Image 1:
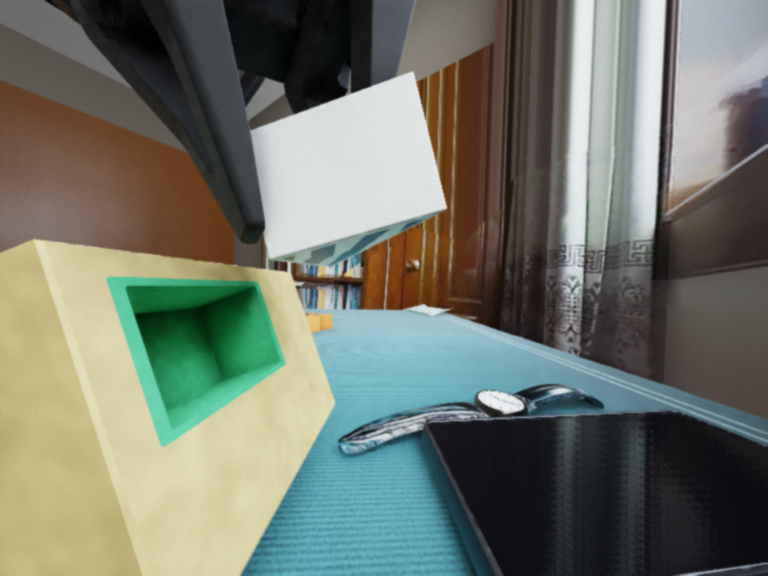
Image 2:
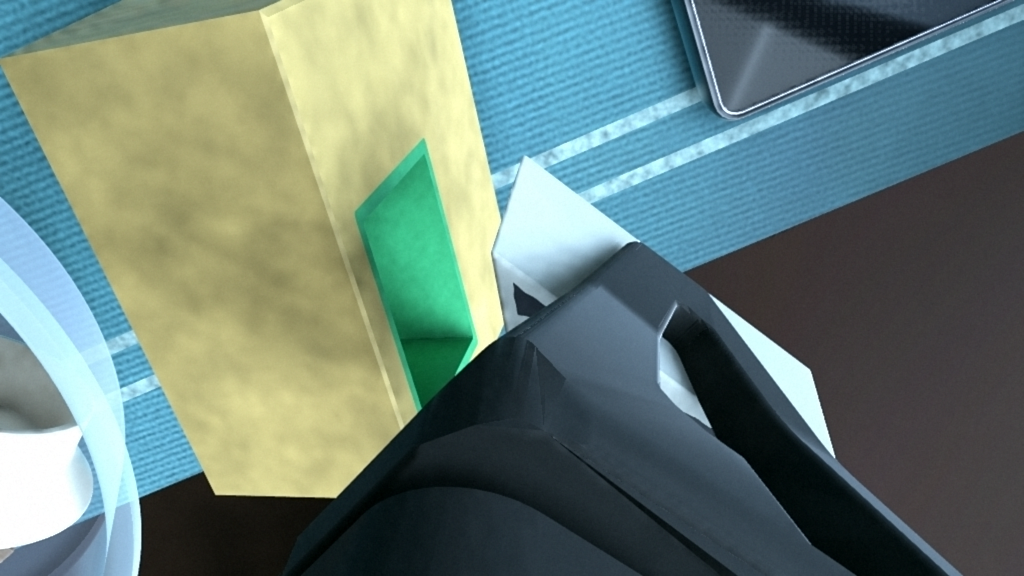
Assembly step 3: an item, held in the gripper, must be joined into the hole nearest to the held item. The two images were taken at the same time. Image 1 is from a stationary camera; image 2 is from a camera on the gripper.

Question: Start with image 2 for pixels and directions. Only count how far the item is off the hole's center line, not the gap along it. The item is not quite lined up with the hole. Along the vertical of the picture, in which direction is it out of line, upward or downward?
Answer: Downward
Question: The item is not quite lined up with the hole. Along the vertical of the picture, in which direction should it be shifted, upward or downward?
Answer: Upward
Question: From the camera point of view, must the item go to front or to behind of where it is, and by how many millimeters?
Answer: To behind, 27 mm
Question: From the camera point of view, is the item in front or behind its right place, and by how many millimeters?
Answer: In front, 27 mm
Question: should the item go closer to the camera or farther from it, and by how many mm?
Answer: farther from the camera, 27 mm
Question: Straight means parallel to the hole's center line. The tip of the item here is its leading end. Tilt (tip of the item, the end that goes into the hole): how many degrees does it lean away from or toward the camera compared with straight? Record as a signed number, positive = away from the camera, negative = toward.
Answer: -6.2°
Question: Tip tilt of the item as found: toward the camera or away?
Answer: As found, the tip is tilted 6.2° toward the camera.
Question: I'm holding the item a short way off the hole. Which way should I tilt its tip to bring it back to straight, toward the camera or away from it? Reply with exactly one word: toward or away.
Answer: away
